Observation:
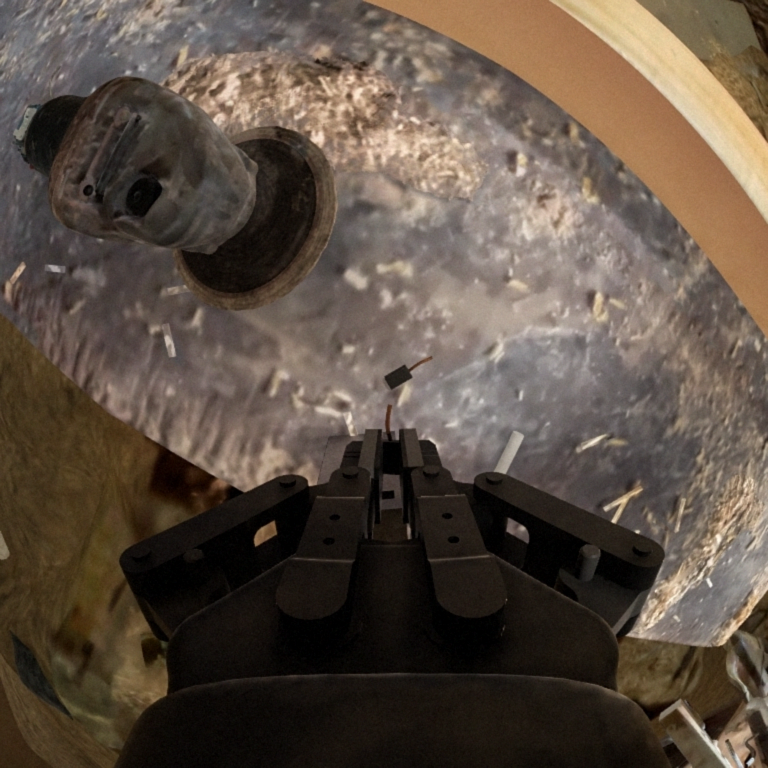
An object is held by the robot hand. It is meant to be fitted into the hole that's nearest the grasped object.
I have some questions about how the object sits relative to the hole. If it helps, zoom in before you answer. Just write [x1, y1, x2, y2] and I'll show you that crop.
[320, 390, 440, 510]
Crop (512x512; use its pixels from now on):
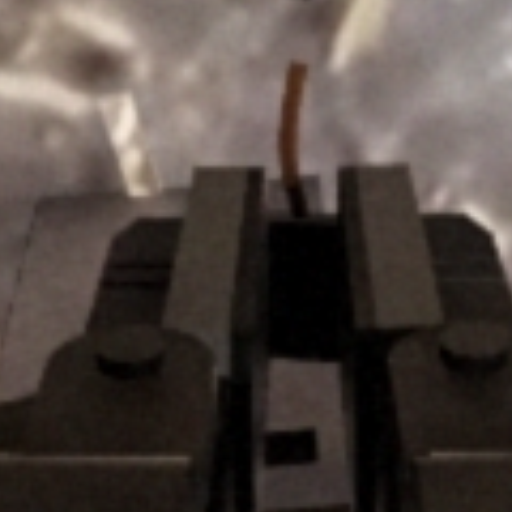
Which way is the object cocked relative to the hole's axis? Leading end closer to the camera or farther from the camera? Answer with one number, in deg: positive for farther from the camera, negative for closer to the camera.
-10
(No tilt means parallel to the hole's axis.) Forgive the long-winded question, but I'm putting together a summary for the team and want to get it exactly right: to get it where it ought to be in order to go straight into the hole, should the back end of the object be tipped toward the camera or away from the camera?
Toward
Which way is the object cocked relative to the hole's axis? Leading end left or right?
left
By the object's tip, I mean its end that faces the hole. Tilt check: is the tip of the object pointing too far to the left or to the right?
left
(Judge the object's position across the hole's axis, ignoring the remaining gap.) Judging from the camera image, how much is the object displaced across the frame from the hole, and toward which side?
4.3 mm toward the right
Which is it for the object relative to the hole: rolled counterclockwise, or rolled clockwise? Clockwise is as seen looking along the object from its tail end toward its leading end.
clockwise
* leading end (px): (303, 354)
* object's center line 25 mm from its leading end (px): (299, 104)
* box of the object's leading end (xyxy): [257, 344, 347, 364]
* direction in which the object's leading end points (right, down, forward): [0.02, 1.00, 0.09]
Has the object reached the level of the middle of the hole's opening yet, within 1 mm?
no
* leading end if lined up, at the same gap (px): (259, 357)
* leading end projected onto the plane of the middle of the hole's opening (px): (311, 446)
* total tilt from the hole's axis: 11°
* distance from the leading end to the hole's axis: 4.3 mm
